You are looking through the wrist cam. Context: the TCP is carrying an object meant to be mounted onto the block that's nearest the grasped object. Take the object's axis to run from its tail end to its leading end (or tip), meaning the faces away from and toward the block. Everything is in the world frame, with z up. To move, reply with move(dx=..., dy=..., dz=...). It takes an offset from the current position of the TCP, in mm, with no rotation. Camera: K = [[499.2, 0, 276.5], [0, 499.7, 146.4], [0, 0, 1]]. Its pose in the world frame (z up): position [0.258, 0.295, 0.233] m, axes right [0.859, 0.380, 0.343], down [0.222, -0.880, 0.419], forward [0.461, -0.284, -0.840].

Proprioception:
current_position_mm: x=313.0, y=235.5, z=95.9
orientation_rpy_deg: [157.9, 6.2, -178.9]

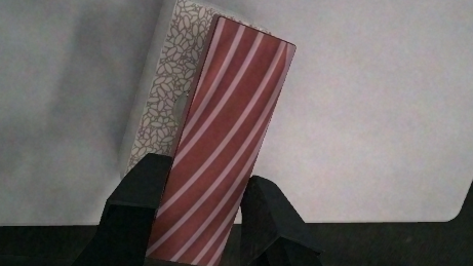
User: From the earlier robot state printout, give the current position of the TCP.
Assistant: x=313.0, y=235.5, z=95.9
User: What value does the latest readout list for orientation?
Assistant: [157.9, 6.2, -178.9]
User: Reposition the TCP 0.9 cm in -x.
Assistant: move(dx=-9.0, dy=0.0, dz=0.0)
